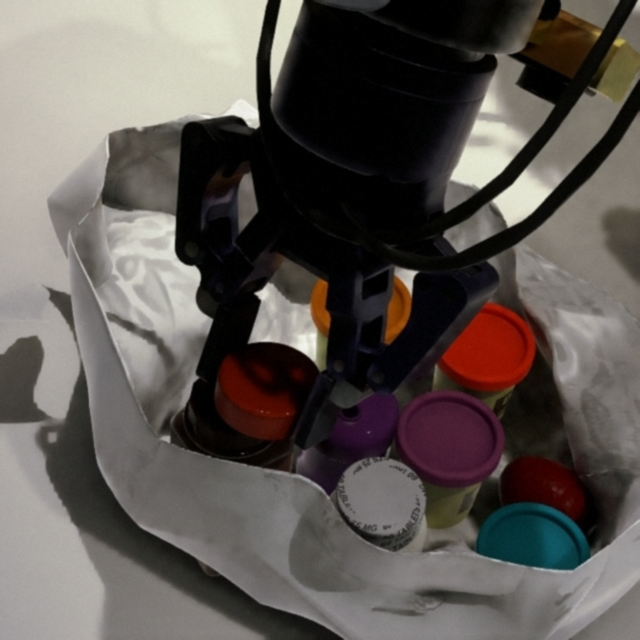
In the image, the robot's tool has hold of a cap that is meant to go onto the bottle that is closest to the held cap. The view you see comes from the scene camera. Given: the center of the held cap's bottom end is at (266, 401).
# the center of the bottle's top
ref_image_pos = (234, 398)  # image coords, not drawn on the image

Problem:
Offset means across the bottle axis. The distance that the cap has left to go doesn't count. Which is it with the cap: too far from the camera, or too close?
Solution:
Too close to the camera, 5.1 mm.
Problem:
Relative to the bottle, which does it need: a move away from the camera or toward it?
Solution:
away
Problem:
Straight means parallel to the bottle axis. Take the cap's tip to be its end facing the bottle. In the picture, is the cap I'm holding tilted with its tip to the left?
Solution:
Yes
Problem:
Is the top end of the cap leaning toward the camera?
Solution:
No
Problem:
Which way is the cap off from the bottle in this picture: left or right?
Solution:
right
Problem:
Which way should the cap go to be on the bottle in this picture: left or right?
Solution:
left
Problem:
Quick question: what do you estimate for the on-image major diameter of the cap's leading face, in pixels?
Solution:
105
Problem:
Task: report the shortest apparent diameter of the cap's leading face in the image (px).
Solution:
74
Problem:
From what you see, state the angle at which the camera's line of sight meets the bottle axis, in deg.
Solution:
36
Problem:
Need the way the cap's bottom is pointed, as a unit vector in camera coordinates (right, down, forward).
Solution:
[-0.14, 0.74, 0.66]
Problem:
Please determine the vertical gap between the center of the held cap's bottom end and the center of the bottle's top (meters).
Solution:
0.0071
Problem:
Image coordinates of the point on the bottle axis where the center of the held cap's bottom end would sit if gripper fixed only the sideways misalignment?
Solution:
(234, 388)
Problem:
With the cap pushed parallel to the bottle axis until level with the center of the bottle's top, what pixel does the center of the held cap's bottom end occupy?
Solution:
(266, 411)
